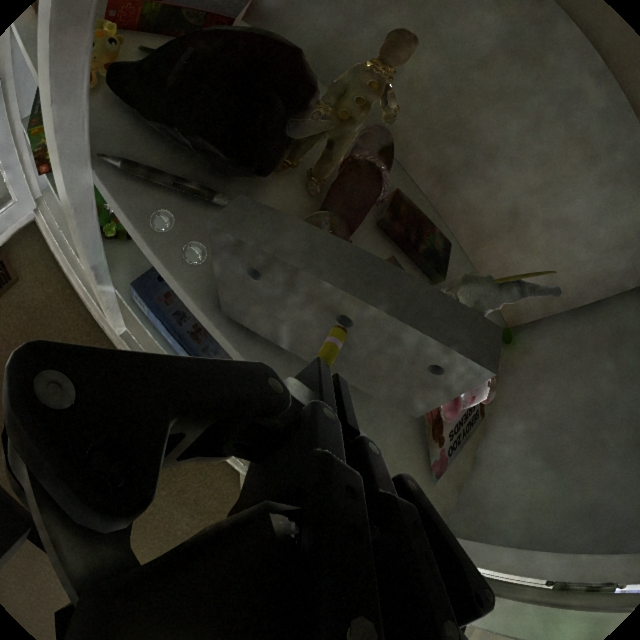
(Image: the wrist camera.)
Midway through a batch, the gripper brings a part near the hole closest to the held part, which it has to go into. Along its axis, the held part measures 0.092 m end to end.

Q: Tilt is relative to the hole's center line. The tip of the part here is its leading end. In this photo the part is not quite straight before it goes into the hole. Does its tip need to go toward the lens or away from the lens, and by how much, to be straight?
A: Toward the lens, 5.8°
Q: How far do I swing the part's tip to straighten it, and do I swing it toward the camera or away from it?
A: 5.8°, toward the camera
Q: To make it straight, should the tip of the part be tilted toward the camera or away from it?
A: The tip should be tilted 5.8° toward the camera.
